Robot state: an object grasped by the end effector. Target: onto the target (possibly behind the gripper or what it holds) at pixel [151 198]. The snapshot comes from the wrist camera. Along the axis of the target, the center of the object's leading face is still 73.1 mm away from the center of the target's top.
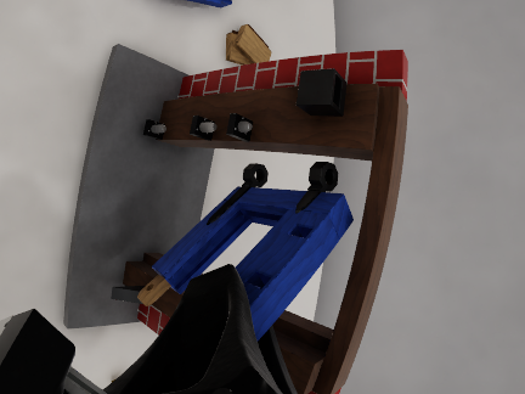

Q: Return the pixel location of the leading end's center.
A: (203, 234)
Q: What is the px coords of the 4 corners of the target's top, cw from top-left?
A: (117, 42), (226, 93), (182, 316), (66, 329)
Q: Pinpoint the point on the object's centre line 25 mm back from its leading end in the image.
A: (226, 241)
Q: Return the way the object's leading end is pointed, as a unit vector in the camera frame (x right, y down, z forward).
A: [-0.50, -0.09, 0.86]
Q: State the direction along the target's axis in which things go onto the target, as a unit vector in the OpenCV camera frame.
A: [-0.68, -0.17, 0.72]
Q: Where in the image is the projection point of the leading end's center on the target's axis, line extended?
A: (215, 216)
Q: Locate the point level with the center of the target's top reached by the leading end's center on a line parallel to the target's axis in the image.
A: (140, 212)
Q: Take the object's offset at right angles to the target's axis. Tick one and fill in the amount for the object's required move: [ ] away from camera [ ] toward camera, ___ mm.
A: Away from camera, 5.4 mm
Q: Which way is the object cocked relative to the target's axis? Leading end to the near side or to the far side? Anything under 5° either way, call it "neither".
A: far side
